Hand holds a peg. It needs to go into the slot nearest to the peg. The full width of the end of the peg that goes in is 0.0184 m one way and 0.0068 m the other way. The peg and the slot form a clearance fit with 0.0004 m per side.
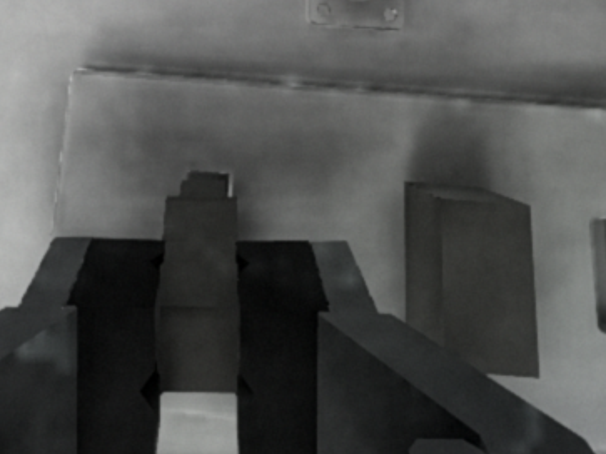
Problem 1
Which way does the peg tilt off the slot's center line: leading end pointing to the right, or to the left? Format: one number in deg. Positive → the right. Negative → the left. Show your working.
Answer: Leading end at (203, 239)
20 mm back along its center line: (199, 319)
If it were straight, that would be at (203, 279)
The difference has a component of 4.3 px to the left
At about 8.11 px/mm, that's 4.3 / 8.11 = 0.5 mm
Its back end leans asin(0.5 / 20) = 1° that way, so its leading end points to the right
Answer: 1
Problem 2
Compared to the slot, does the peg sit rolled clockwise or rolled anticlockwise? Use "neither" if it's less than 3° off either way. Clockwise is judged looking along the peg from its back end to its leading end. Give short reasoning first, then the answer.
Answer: Across its leading end, its midline runs from (181, 239) to (225, 239)
Matched to the slot, that would run from (181, 237) to (225, 241)
So it's rolled about 4° anticlockwise
Answer: anticlockwise
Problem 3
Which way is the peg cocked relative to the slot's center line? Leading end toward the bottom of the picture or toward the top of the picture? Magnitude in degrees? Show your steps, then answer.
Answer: Leading end at (203, 239)
20 mm back along its center line: (199, 319)
If it were straight, that would be at (203, 279)
The difference has a component of 41.5 px toward the bottom of the picture
At about 9.06 px/mm, that's 41.5 / 9.06 = 4.6 mm
Its back end leans asin(4.6 / 20) = 13° that way, so its leading end points toward the top of the picture
Answer: up, 13°
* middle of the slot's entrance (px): (206, 236)
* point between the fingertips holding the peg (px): (201, 286)
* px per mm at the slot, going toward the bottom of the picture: 6.8
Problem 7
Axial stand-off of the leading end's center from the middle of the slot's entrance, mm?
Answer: Unclear when looking along the axis: about 2 to 13 mm. A look from the side would help.
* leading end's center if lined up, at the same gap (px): (206, 241)
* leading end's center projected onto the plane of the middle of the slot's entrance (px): (203, 234)
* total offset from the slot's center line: 0.5 mm
